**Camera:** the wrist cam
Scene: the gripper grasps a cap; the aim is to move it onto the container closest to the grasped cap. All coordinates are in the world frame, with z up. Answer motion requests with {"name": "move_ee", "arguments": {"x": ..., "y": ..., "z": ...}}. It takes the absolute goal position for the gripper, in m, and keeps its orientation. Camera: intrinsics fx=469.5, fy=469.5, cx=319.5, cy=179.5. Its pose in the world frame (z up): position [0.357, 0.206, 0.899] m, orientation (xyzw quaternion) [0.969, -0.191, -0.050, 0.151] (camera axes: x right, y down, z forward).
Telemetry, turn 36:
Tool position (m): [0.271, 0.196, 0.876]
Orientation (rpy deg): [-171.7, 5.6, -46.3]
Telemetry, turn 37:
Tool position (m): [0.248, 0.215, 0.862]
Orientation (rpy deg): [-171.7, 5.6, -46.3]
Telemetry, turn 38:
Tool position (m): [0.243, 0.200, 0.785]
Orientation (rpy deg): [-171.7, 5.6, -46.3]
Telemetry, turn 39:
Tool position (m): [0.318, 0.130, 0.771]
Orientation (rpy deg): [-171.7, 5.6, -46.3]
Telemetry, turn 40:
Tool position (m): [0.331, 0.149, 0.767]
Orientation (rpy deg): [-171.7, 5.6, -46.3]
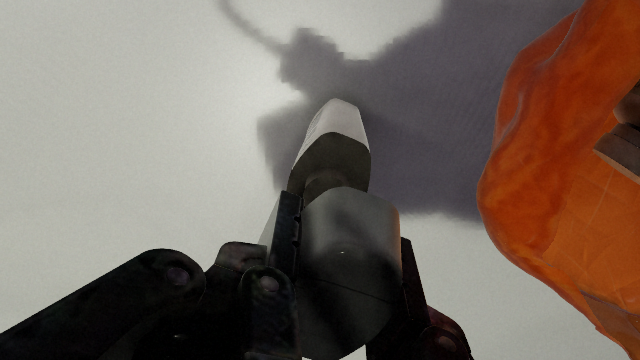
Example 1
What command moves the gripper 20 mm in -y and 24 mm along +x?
{"name": "move_ee", "arguments": {"x": 0.355, "y": 0.129, "z": 0.767}}
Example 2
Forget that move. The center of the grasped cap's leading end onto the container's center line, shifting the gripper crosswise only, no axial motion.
{"name": "move_ee", "arguments": {"x": 0.327, "y": 0.150, "z": 0.767}}
